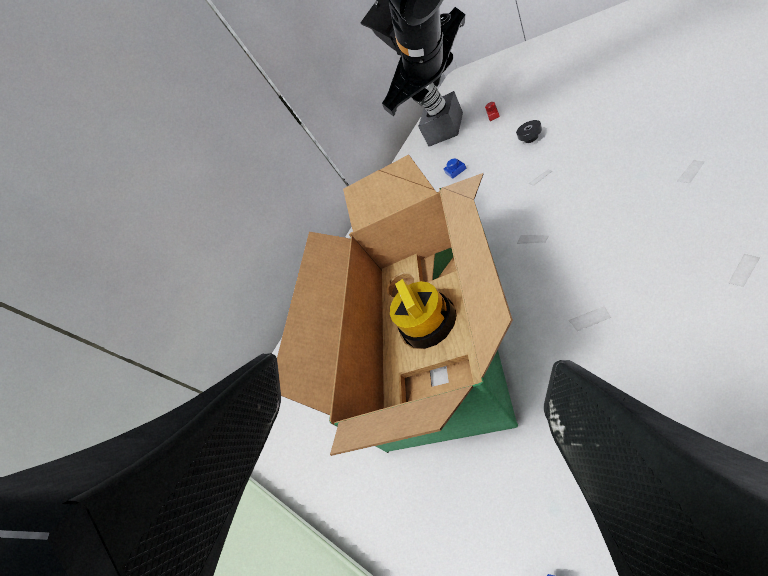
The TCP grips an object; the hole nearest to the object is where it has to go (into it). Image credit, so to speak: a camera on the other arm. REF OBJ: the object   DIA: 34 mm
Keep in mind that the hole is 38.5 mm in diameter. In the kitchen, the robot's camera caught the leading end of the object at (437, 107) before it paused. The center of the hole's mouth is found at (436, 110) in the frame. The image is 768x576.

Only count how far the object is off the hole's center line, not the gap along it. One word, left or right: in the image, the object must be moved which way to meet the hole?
left
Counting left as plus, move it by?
3.3 mm
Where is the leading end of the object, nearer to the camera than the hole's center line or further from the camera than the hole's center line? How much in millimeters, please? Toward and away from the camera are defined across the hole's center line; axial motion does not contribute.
Can't tell exactly from this view: somewhere between 14.0 mm nearer and 5.0 mm further. A closer look or another angle would help.
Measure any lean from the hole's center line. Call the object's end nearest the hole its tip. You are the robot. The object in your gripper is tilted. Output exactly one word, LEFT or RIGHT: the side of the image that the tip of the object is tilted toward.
RIGHT
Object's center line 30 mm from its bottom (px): (427, 94)
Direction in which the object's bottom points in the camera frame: [0.64, 0.40, 0.66]
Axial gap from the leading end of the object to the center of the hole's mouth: 5.0 mm
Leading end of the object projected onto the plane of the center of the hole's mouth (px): (438, 109)
